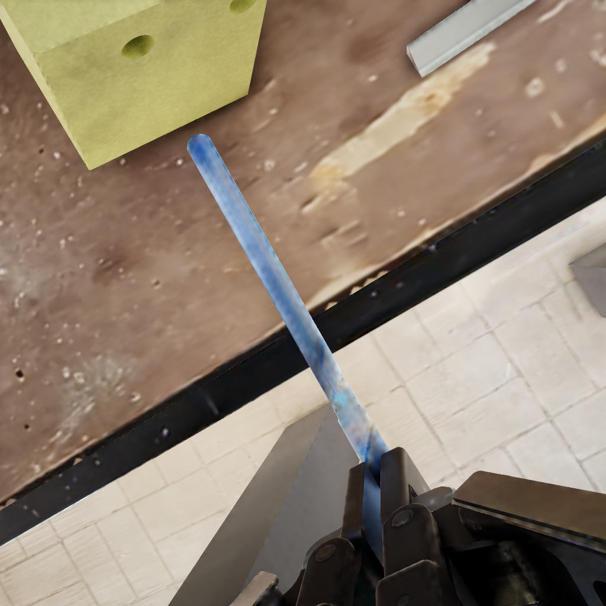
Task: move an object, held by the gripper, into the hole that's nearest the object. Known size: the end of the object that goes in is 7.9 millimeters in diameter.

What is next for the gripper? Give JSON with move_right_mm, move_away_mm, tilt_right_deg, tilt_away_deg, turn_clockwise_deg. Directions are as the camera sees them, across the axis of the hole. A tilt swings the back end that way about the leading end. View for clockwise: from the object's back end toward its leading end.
{"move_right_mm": -0.8, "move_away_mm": -3.5, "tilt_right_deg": 2, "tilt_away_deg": 3, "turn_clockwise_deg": 0}

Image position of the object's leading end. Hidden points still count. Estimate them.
(196, 139)

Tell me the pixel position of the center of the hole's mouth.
(137, 47)

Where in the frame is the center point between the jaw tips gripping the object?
(392, 483)

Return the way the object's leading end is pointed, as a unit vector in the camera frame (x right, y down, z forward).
[-0.49, -0.87, 0.06]

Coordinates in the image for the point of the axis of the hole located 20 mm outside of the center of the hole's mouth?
(171, 103)

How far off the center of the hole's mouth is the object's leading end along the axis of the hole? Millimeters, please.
32.2 mm

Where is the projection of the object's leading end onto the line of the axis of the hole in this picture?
(191, 137)

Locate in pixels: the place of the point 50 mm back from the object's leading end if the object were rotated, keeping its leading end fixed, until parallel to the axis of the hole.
(278, 275)

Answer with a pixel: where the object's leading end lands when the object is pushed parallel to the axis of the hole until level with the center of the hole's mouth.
(143, 51)
